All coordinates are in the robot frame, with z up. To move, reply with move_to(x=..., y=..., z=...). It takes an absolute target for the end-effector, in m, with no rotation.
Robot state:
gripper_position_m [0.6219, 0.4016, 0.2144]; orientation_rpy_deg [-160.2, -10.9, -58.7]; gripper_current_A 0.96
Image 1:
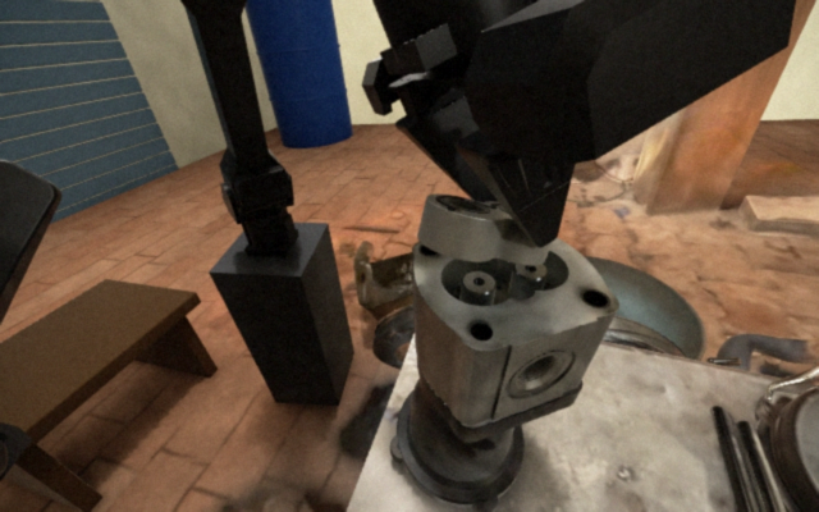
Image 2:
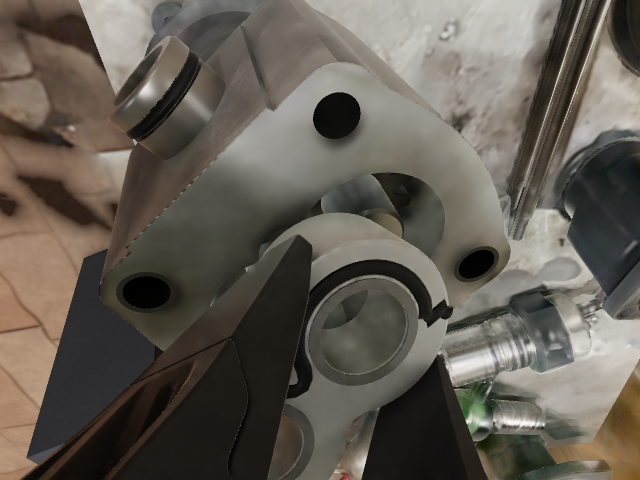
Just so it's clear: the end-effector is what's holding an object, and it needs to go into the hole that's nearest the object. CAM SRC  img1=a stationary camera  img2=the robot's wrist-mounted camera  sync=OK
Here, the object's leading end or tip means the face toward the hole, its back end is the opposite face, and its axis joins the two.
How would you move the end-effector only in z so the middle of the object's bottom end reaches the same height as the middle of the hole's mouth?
move_to(x=0.6219, y=0.4016, z=0.1982)
